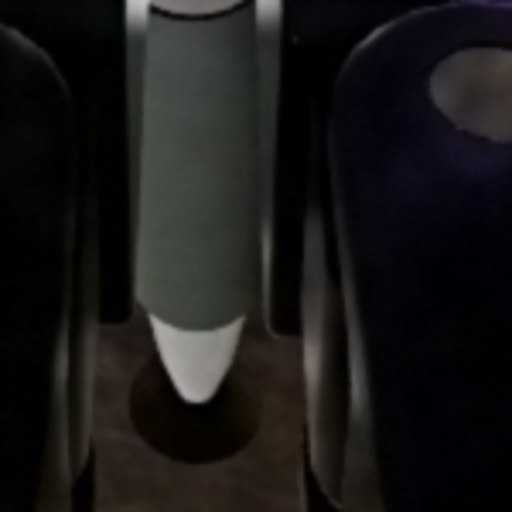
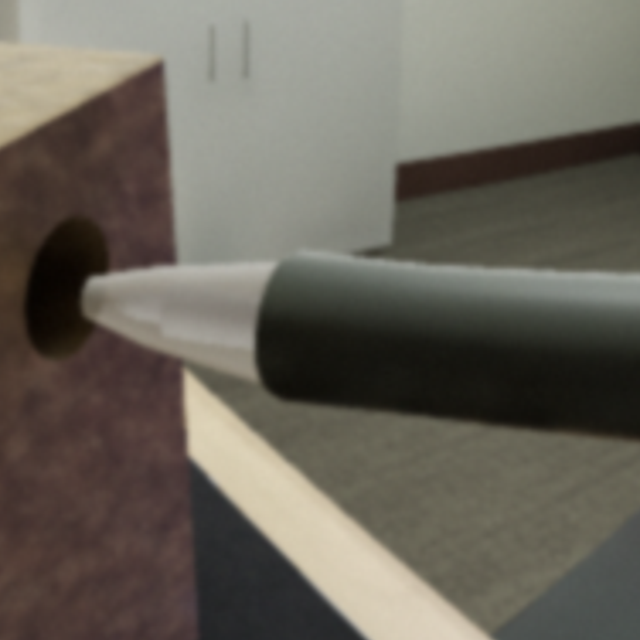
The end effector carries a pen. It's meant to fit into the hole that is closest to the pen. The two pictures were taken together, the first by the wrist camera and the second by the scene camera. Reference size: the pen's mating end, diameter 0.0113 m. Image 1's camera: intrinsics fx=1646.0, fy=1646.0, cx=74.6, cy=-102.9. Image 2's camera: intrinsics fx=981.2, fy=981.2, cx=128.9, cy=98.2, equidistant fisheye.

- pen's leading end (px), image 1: x=196, y=384
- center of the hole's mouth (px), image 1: x=195, y=402
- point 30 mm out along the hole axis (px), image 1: x=198, y=187
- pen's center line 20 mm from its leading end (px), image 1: x=197, y=259
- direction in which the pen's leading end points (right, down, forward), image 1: [0.05, 0.73, 0.68]
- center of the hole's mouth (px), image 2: x=69, y=288
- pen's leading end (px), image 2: x=93, y=297
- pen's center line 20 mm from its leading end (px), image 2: x=319, y=328
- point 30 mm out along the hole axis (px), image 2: x=416, y=361
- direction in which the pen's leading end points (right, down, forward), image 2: [-0.85, -0.02, 0.52]
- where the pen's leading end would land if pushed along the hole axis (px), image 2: x=69, y=292
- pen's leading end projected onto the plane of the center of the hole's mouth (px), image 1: x=196, y=400
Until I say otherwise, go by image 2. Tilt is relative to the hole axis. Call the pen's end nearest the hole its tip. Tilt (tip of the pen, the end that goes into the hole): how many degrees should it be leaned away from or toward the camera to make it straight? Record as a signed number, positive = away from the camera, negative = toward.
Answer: -1.8°
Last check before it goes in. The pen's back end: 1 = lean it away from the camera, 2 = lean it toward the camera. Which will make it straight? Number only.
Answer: 1
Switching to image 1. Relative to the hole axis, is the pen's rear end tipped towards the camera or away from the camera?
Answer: towards
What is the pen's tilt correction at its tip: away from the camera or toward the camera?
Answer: The tip needs 4.2° toward the camera.
